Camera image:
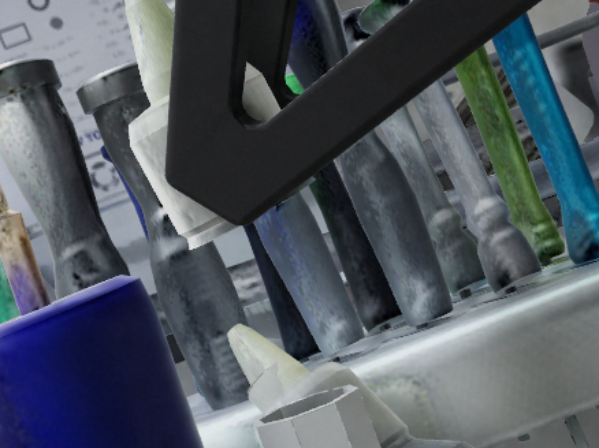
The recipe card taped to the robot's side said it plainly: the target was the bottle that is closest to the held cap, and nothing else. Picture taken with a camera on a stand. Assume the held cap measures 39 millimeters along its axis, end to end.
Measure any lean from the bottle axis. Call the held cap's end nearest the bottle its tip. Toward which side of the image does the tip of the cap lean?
Right
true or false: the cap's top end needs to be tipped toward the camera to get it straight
false
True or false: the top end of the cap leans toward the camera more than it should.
True
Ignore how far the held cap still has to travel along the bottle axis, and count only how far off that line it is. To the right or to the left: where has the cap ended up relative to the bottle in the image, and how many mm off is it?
To the right, 2.9 mm
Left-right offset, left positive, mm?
-2.9 mm
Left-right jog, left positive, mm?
2.9 mm
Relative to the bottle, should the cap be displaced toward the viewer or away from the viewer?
Toward the viewer
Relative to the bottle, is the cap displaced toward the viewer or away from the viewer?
Away from the viewer
